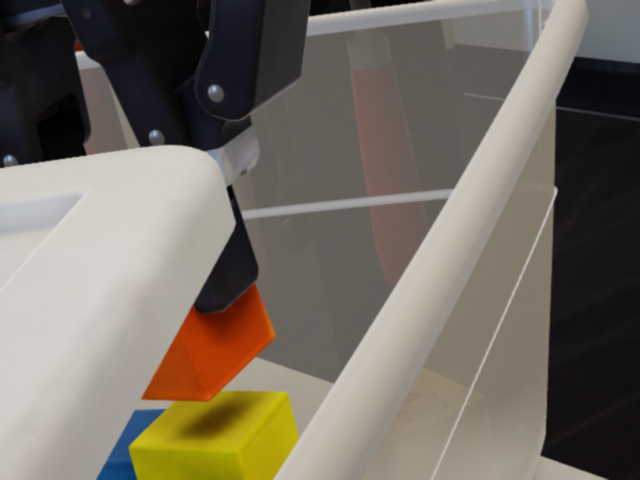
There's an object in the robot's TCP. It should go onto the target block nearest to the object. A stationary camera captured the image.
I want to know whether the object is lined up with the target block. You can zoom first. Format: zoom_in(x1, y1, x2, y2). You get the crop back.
zoom_in(50, 180, 350, 480)
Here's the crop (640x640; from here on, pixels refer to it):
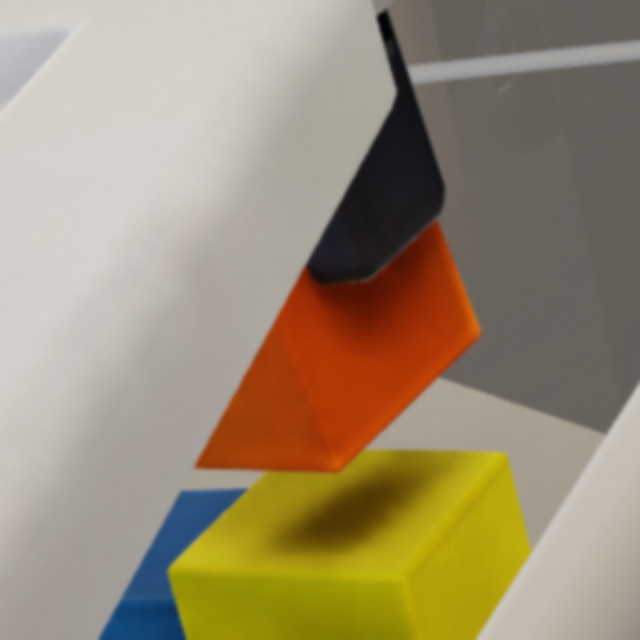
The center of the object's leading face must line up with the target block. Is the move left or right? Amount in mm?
left, 0.3 mm
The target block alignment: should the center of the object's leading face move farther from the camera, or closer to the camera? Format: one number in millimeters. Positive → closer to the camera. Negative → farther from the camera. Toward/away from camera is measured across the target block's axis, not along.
+0.1
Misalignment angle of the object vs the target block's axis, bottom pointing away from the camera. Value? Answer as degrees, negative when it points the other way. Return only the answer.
+1
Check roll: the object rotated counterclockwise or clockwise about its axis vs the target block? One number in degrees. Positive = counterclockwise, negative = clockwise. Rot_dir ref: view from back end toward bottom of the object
-10
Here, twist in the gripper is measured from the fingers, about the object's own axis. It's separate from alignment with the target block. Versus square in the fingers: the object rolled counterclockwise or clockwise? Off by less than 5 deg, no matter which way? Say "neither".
clockwise
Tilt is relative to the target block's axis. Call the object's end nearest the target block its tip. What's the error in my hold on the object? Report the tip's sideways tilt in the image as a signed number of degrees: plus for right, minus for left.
7°
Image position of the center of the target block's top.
(340,504)
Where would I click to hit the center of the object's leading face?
(318,401)
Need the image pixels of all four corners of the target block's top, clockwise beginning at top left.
(162,563), (285,443), (513,447), (400,572)
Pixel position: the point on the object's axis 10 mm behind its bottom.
(289,326)
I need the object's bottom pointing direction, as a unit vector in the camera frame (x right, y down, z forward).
[0.31, 0.88, 0.36]
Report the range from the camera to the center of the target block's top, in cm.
39.9 cm
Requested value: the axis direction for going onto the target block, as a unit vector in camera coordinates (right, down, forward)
[0.19, 0.93, 0.33]
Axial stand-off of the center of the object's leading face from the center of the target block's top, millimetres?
13.0 mm
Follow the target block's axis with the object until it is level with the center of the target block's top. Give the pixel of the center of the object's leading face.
(342,504)
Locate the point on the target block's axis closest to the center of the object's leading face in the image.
(316,402)
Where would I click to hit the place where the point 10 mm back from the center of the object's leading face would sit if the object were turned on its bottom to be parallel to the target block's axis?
(299,322)
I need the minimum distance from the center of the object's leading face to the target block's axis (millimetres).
0.3 mm
